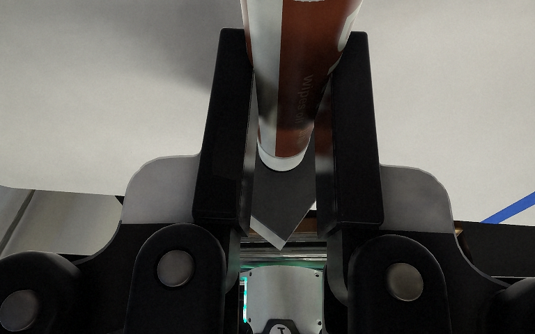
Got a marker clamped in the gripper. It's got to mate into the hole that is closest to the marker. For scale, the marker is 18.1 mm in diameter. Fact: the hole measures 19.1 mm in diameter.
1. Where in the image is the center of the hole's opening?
[280, 152]

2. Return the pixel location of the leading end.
[281, 148]

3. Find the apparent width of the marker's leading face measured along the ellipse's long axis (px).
46 px

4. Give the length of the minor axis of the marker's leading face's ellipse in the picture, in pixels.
44 px

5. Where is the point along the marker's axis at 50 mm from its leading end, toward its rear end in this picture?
[289, 81]

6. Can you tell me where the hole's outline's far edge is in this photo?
[282, 132]

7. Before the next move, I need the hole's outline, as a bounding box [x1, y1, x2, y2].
[258, 132, 302, 172]

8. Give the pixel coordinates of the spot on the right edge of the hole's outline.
[302, 154]

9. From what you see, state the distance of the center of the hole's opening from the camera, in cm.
12.5 cm

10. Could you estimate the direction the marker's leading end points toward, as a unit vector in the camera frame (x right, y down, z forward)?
[0.01, 0.24, 0.97]

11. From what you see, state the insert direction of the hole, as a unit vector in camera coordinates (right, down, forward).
[0.00, 0.34, 0.94]

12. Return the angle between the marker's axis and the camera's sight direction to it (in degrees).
17.5°

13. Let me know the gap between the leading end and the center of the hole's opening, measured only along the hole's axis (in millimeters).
11.7 mm

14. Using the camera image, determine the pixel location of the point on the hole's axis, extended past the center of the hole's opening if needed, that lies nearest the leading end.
[281, 140]

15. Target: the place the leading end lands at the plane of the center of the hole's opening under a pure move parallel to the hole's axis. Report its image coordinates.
[280, 159]

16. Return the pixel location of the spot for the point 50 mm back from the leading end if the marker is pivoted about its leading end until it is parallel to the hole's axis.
[291, 61]

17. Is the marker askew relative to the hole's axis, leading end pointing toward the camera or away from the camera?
away

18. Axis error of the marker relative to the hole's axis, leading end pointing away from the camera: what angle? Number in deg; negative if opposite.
6.2

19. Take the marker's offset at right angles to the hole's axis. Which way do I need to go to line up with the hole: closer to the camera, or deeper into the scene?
Deeper into the scene.

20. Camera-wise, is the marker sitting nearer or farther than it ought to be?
nearer

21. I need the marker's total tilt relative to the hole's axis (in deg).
6.2°
